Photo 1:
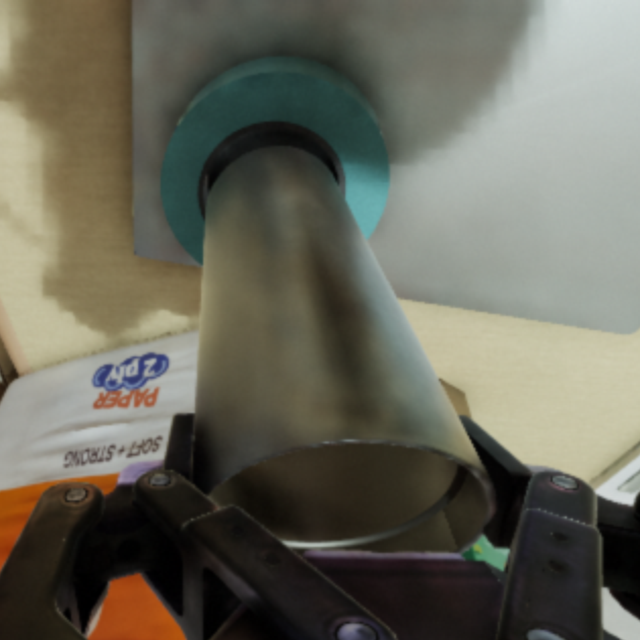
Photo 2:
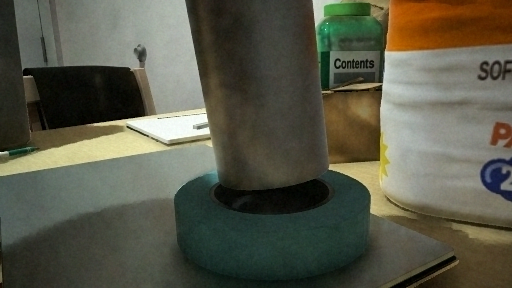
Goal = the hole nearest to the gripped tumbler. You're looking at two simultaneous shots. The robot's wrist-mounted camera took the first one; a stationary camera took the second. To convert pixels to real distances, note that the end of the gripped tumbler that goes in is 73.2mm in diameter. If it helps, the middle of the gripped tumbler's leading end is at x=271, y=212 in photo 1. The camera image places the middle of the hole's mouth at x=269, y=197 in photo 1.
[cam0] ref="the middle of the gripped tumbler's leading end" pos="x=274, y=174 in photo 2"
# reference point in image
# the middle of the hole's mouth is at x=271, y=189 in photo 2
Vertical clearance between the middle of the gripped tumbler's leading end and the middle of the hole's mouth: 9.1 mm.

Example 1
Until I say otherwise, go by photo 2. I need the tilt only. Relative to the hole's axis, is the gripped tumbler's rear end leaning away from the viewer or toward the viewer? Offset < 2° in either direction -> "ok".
Away

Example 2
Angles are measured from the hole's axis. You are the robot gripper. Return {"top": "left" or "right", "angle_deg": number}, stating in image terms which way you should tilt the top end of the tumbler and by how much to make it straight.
{"top": "right", "angle_deg": 7}

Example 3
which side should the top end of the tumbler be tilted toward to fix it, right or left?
right

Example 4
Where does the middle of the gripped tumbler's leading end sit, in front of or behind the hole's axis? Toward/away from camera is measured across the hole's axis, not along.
Behind
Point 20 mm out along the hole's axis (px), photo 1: x=267, y=215
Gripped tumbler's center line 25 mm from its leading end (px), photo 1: x=275, y=234
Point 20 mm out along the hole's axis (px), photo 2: x=270, y=160
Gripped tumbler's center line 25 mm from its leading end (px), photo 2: x=268, y=137
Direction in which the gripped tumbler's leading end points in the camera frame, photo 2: [0.15, 0.98, 0.15]
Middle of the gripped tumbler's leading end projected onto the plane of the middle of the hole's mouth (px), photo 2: x=274, y=187
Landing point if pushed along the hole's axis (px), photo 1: x=272, y=204
